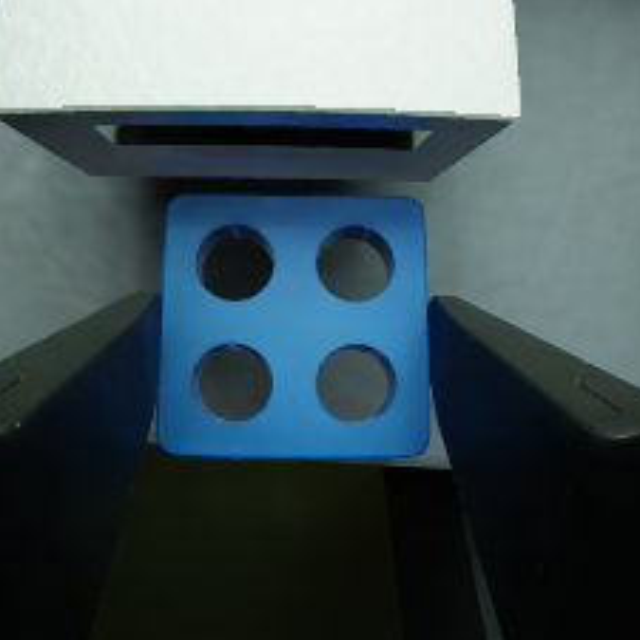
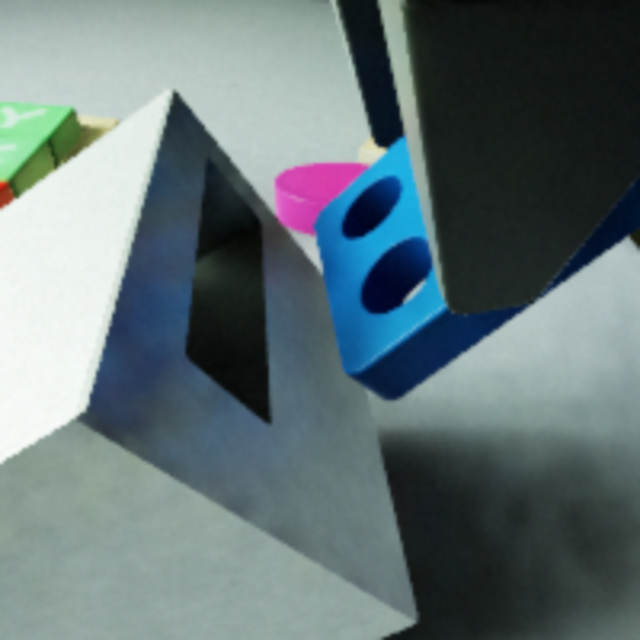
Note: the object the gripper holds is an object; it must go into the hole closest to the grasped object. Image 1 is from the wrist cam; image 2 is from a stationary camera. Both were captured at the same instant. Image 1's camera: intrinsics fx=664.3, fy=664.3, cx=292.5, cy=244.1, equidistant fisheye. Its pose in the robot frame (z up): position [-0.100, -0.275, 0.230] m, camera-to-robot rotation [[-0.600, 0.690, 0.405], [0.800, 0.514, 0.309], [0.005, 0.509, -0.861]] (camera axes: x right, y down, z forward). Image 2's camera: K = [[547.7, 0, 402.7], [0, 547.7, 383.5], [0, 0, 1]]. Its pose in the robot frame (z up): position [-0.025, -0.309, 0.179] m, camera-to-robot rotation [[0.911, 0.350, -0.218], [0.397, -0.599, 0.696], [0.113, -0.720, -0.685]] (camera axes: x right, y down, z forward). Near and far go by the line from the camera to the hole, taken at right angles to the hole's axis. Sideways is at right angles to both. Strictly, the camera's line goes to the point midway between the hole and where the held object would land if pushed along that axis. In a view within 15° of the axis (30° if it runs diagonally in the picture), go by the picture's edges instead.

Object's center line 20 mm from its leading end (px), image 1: [294, 314]
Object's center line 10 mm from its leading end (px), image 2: [388, 263]
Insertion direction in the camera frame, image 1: [0.02, -1.00, 0.07]
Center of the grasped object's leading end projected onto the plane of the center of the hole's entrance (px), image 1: [296, 159]
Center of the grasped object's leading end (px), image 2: [342, 301]
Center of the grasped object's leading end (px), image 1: [295, 201]
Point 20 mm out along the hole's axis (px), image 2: [357, 191]
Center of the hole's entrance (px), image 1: [262, 136]
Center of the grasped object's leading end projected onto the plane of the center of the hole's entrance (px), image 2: [303, 324]
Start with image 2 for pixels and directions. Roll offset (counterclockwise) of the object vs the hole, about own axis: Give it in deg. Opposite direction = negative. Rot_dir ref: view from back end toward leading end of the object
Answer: 1
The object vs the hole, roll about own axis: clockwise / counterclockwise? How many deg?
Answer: 1 deg counterclockwise
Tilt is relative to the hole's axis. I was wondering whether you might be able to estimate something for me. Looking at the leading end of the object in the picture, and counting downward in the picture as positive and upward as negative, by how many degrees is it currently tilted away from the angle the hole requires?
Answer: +9°
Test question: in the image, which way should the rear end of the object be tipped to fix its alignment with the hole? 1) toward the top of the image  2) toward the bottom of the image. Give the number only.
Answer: 2
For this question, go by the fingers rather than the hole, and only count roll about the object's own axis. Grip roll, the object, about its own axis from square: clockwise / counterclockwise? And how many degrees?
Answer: 0 deg
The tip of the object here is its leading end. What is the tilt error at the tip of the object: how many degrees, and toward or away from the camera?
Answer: 5° away from the camera
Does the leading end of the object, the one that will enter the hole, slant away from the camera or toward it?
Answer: away
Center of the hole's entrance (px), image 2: [234, 268]
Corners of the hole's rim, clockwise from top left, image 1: [92, 125], [433, 131], [414, 150], [114, 145]
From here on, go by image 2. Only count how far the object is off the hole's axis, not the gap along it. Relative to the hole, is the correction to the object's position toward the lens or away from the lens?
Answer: Toward the lens
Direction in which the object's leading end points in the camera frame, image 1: [0.01, -0.97, 0.24]
